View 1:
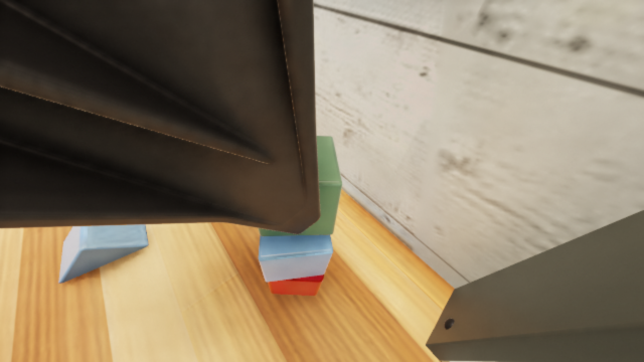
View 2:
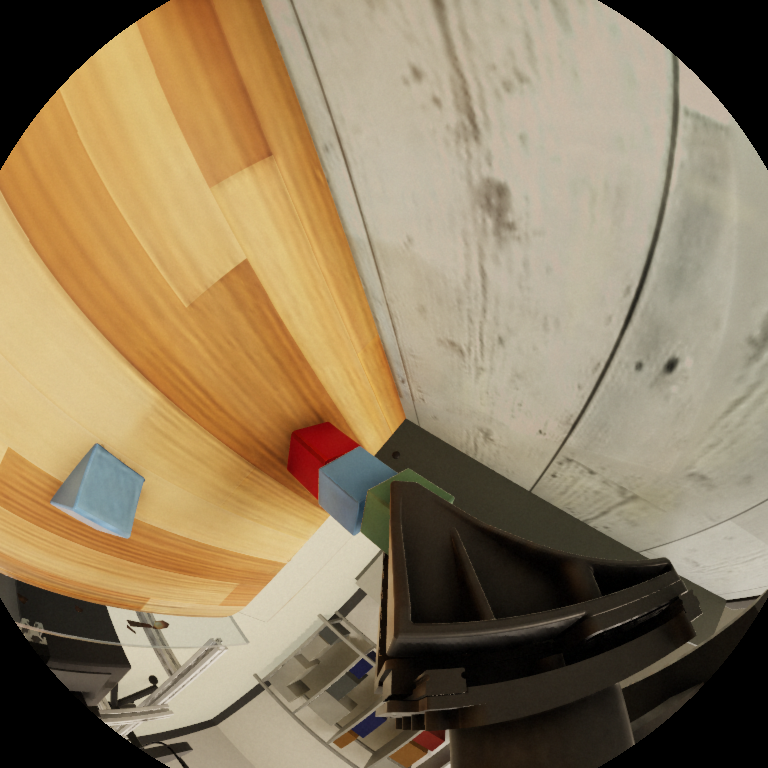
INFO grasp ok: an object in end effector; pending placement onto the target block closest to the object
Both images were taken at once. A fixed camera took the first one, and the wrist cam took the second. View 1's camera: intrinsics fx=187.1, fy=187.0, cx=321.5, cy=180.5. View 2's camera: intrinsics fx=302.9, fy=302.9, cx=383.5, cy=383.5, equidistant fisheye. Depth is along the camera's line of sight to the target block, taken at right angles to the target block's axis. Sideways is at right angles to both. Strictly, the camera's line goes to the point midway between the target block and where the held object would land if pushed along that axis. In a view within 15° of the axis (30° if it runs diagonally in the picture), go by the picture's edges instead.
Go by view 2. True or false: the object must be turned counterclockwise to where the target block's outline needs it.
True
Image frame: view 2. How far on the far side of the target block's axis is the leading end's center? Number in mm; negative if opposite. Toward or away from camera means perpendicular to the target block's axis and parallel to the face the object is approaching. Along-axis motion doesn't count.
-4.0
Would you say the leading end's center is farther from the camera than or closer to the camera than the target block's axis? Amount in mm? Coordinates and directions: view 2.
4.0 mm closer
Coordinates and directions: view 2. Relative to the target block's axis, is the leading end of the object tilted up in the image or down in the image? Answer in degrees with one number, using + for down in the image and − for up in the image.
0
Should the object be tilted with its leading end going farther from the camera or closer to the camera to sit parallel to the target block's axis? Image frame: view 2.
Closer
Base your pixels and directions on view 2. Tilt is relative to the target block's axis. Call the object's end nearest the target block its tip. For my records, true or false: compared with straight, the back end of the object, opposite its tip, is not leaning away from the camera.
True
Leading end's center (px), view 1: x=298, y=208
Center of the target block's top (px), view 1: x=295, y=222
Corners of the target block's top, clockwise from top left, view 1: x=262, y=197, x=323, y=194, x=334, y=252, x=257, y=260
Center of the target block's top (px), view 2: x=376, y=506
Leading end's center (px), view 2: x=383, y=499
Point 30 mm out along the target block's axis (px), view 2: x=423, y=542
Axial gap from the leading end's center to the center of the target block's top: 1.9 mm
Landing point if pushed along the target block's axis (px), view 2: x=380, y=497
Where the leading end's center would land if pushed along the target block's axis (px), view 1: x=298, y=210
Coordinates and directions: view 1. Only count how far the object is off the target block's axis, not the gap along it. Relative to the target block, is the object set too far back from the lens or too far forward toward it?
Too far back from the lens, 6.3 mm.
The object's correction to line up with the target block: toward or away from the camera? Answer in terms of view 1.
Toward
